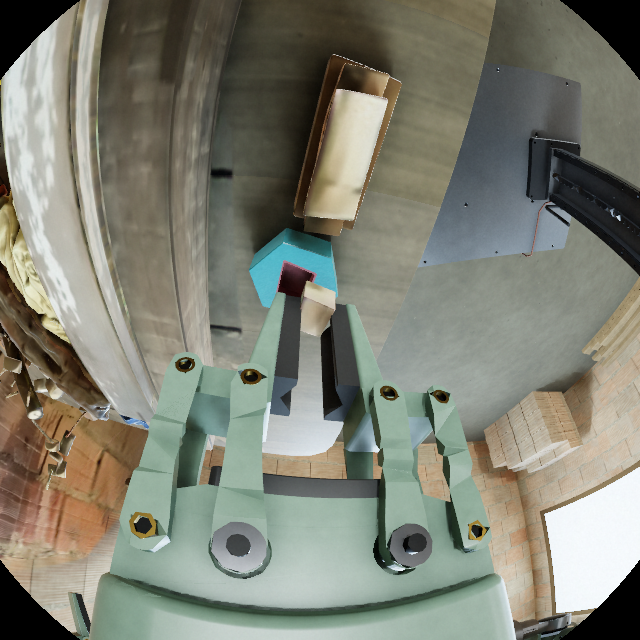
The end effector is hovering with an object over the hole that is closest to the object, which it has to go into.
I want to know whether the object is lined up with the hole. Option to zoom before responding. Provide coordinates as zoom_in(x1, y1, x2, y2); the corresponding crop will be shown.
zoom_in(240, 220, 370, 350)
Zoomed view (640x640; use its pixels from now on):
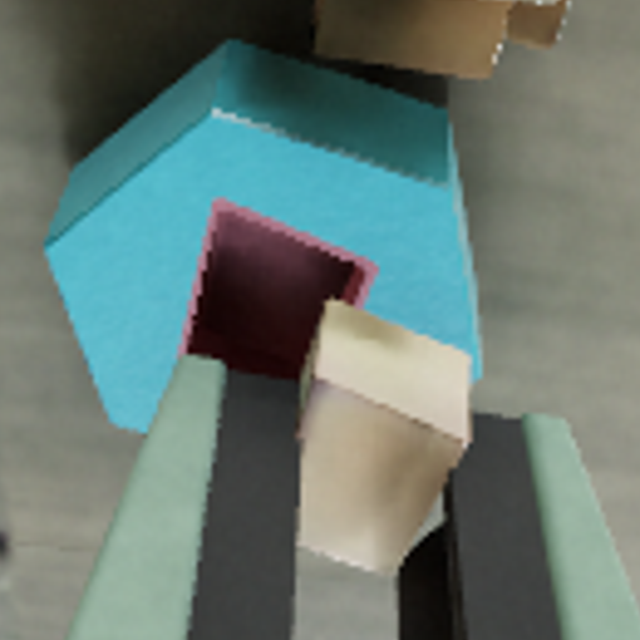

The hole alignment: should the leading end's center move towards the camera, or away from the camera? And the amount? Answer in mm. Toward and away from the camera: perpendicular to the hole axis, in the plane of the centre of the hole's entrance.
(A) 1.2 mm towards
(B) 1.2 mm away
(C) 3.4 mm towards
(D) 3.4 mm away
D

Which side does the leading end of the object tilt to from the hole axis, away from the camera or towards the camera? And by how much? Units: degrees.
2° towards

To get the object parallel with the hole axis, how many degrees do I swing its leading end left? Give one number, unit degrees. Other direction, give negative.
0

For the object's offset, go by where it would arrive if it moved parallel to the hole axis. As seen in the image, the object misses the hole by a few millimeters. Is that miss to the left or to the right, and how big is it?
To the right, 10.7 mm

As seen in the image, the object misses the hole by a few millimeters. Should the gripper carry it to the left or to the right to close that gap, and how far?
To the left, 10.7 mm

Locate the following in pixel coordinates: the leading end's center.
(365, 397)

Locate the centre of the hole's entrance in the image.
(266, 314)

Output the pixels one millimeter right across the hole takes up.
9.4

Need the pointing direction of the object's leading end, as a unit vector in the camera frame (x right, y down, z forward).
[0.01, -0.71, 0.70]

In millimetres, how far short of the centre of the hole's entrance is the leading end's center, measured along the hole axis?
16.2 mm

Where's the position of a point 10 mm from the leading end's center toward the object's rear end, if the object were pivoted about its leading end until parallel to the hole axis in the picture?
(362, 468)

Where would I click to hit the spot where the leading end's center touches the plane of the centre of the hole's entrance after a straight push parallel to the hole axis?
(370, 298)

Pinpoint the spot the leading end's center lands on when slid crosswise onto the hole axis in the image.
(251, 413)
